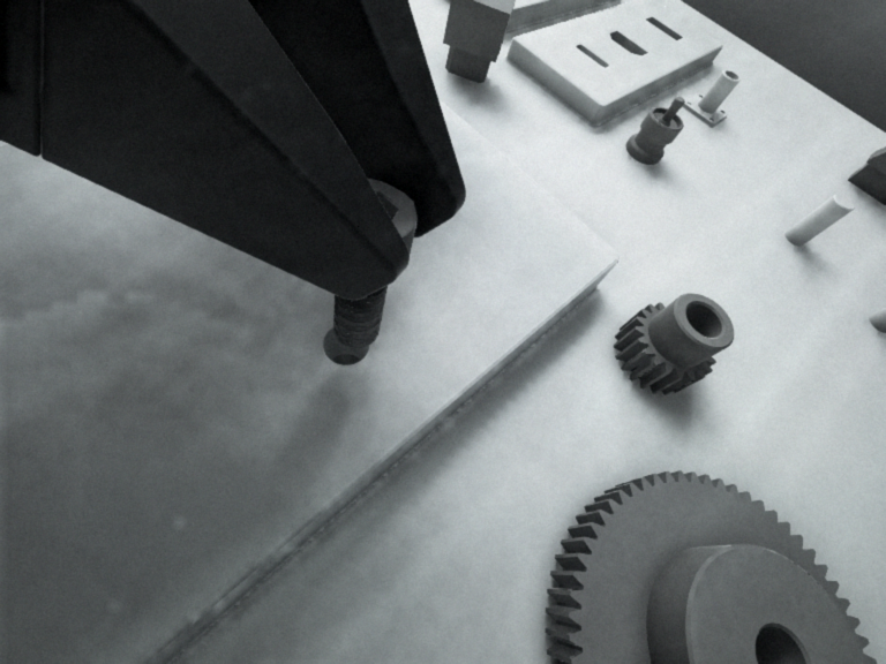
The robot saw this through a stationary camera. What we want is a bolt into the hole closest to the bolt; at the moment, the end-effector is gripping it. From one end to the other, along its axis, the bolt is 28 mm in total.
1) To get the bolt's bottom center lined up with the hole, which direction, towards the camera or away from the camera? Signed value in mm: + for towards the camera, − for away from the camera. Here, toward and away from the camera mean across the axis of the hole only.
-1.6

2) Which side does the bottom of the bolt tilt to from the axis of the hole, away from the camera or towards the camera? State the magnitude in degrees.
5° towards

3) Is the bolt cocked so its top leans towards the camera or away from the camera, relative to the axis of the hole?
away

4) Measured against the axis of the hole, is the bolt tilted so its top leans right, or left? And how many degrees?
1° right

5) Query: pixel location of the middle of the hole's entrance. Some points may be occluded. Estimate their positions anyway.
(346, 344)

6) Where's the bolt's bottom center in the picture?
(356, 330)

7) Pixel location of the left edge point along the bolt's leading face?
(333, 328)

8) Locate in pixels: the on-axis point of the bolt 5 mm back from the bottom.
(358, 314)

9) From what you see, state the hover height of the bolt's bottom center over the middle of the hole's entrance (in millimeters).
8.9

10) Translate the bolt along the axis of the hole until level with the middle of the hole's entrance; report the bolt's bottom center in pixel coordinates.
(355, 351)

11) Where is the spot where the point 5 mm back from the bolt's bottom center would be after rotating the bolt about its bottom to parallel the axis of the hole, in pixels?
(357, 316)
